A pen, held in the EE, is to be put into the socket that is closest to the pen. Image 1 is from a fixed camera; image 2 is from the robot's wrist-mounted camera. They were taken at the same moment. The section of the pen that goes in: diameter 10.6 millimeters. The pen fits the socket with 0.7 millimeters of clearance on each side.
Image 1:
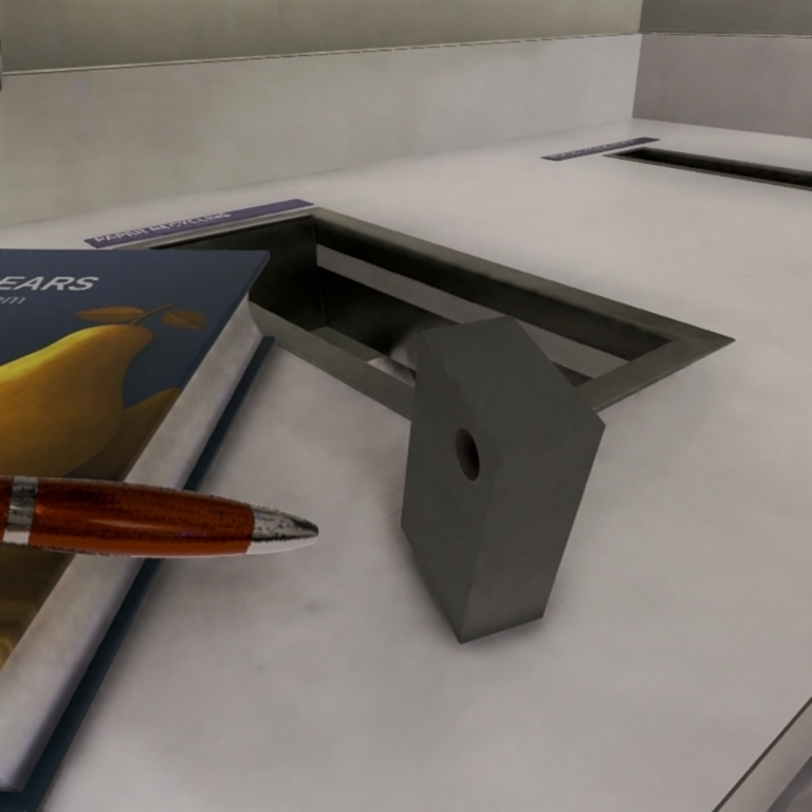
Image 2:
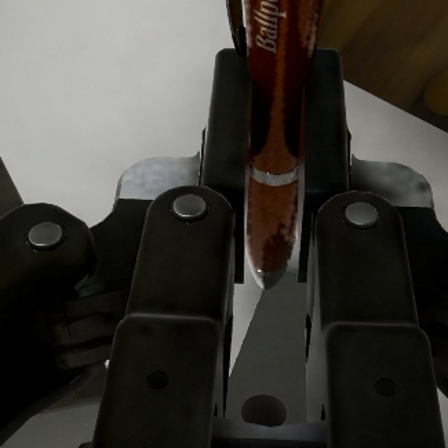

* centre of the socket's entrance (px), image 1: [467, 454]
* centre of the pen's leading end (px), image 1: [315, 533]
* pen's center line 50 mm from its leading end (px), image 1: [51, 513]
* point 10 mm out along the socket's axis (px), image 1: [424, 464]
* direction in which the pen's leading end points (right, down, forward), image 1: [0.86, 0.15, 0.49]
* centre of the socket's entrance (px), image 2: [263, 412]
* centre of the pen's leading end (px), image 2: [266, 282]
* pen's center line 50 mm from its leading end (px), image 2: [275, 168]
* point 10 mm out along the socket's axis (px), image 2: [266, 385]
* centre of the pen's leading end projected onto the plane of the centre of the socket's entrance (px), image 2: [259, 383]
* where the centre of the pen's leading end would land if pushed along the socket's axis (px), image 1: [468, 494]
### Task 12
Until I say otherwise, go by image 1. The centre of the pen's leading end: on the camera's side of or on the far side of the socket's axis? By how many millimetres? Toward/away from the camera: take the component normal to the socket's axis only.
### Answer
far side, 4.7 mm
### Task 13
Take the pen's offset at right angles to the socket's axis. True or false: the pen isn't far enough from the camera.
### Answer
False
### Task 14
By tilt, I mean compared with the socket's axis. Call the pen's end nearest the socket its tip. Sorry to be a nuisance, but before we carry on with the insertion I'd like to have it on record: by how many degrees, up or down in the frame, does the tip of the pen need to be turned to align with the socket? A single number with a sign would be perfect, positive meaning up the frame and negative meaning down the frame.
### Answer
+17°
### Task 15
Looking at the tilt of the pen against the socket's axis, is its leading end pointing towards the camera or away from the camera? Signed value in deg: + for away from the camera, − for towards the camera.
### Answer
14
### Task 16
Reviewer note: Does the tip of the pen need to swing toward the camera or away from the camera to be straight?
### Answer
The tip needs to swing 14° toward the camera.
